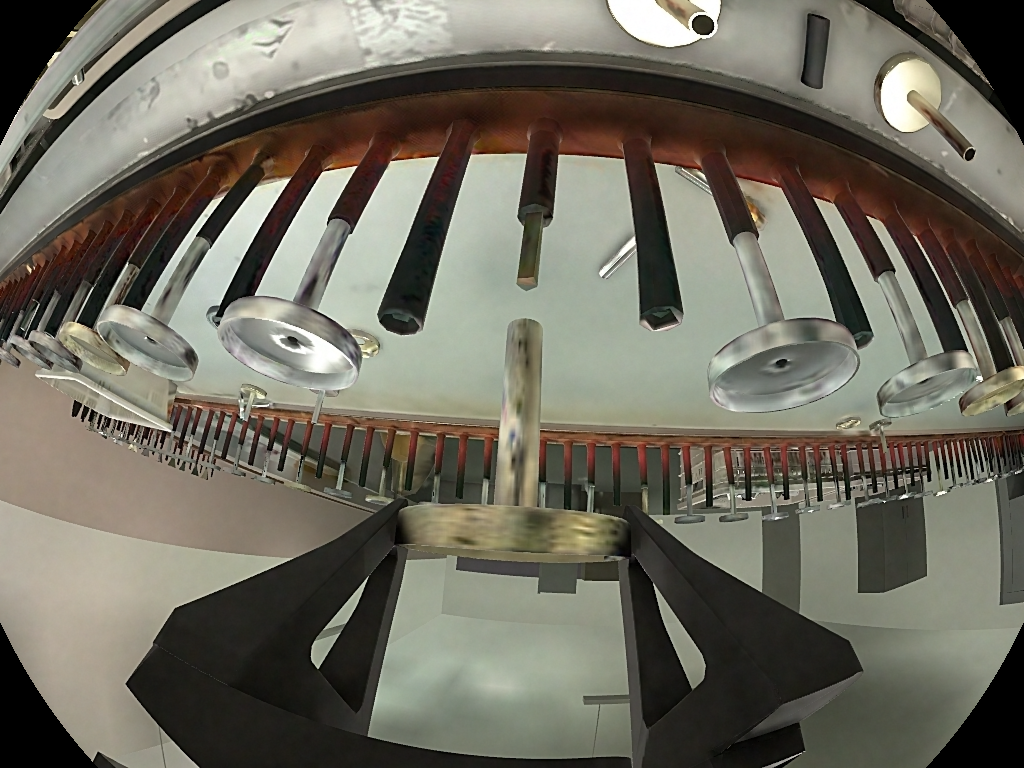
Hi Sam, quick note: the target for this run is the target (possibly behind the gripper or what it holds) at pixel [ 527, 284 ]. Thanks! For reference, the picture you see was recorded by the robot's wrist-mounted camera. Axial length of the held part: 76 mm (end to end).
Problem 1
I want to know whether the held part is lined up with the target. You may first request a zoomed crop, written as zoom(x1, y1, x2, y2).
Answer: zoom(410, 230, 620, 440)
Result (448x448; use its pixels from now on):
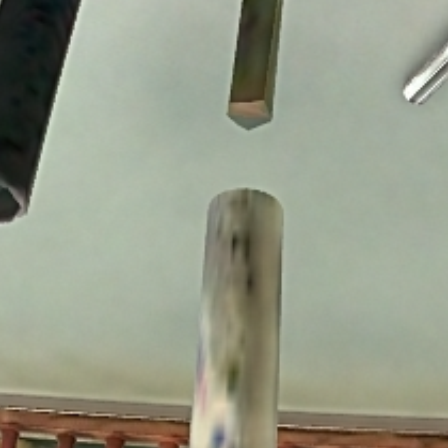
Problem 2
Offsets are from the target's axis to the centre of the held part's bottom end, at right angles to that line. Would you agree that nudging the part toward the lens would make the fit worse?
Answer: Yes
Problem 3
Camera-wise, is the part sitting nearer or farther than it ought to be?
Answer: nearer
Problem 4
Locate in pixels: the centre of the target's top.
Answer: [249, 116]
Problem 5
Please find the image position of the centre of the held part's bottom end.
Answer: [245, 211]
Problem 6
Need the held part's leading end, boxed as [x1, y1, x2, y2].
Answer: [207, 188, 283, 232]
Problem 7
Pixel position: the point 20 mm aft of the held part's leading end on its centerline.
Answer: [240, 317]
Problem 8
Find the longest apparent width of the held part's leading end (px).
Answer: 75
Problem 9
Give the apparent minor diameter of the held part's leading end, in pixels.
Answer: 44
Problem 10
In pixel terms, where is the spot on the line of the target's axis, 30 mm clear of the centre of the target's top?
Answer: [238, 261]
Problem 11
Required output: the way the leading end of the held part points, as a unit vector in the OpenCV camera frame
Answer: [0.06, -0.88, 0.47]
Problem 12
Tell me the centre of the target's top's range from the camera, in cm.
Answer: 15.1 cm
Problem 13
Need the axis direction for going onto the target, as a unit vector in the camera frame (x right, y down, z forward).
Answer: [0.08, -0.91, 0.41]
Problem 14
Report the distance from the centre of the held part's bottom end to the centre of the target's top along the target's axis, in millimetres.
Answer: 22
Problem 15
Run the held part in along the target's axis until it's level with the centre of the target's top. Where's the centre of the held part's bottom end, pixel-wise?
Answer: [253, 110]
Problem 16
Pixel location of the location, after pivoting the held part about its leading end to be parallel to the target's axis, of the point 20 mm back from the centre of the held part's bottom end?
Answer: [237, 321]
